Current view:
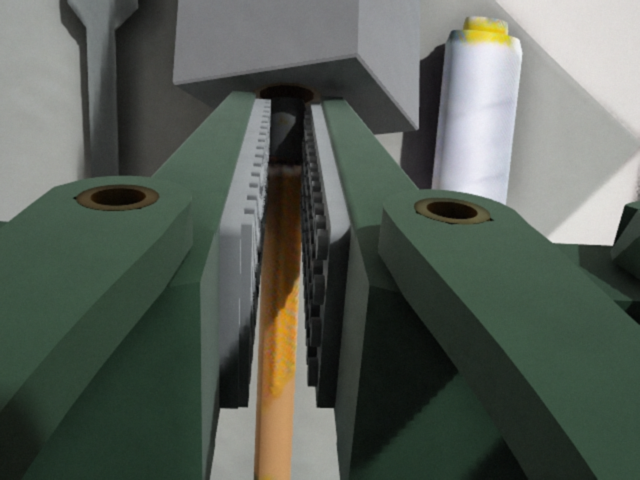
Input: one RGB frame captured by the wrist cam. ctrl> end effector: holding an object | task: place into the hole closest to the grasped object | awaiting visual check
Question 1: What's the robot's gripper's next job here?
Swing the object's back end 17° to the near side, pivoting on its leading end. Move the object 1.7 mm to the far side. Then slide it straight in.
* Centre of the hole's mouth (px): (287, 95)
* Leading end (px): (287, 98)
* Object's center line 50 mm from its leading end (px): (277, 340)
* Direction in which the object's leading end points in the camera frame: [0.05, -0.99, -0.15]
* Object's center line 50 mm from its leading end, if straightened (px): (277, 353)
